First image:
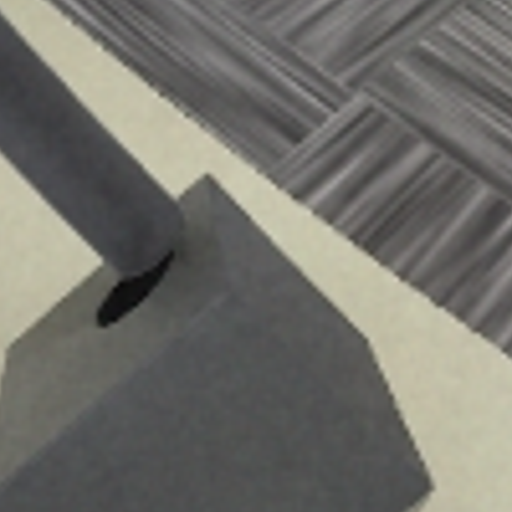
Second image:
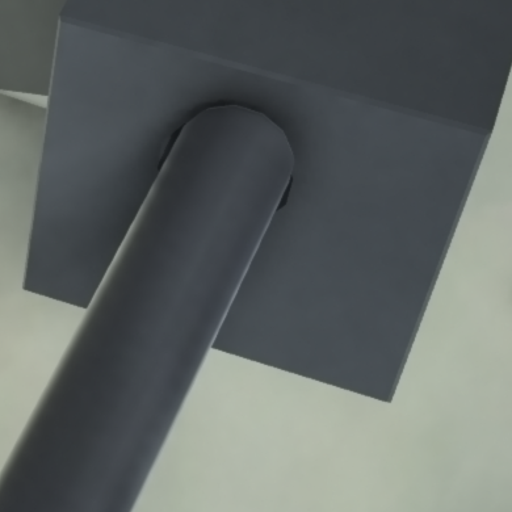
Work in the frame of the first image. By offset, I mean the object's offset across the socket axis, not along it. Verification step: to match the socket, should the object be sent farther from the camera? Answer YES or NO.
YES

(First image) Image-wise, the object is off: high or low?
High

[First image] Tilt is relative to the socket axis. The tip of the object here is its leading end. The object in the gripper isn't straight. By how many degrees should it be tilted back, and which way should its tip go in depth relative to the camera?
3.5°, tip away from the camera

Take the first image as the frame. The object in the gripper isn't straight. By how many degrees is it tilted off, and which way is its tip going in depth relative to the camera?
3.5°, tip toward the camera
